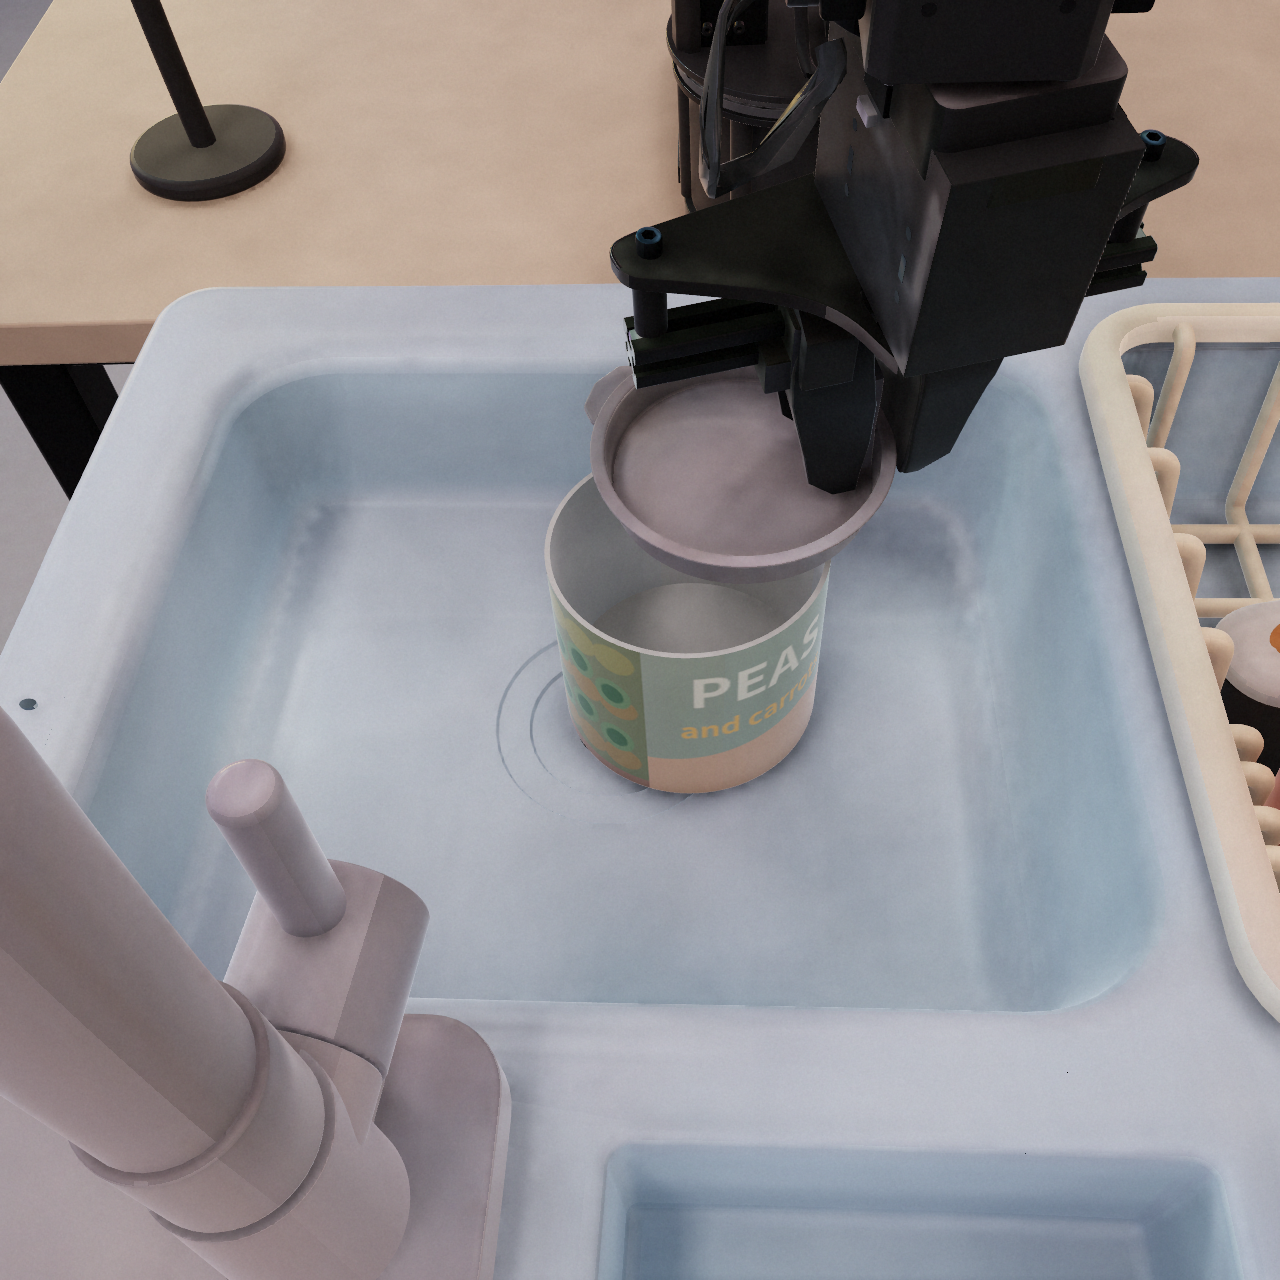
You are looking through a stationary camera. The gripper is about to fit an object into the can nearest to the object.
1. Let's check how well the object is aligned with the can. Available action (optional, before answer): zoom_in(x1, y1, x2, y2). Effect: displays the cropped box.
zoom_in(430, 190, 1040, 800)
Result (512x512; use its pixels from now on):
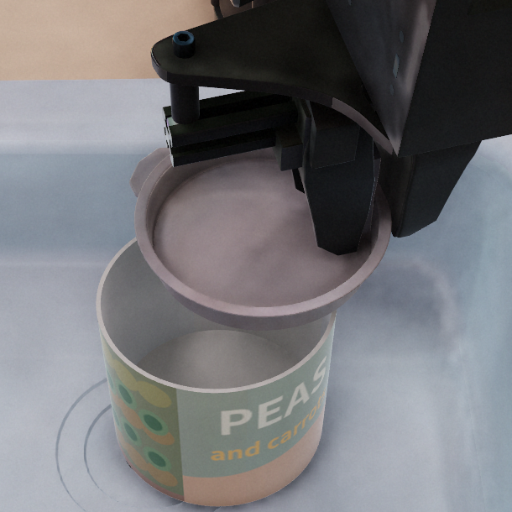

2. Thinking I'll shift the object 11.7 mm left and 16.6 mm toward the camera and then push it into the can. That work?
Not yet. Tilt the object's top 4 degrees away from the camera, pivoting on its bottom. Then make that move, and guide it straight in.
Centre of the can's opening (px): (216, 296)
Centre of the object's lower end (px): (260, 241)
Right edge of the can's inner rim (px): (333, 296)
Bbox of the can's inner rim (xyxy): [99, 215, 332, 389]
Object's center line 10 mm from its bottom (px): (261, 215)
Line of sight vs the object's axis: 41 degrees
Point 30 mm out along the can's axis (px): (214, 211)
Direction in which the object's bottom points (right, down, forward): [0.04, 0.55, 0.83]
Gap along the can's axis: 3.6 mm
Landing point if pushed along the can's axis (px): (260, 250)
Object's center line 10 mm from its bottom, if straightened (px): (261, 213)
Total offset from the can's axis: 20.3 mm
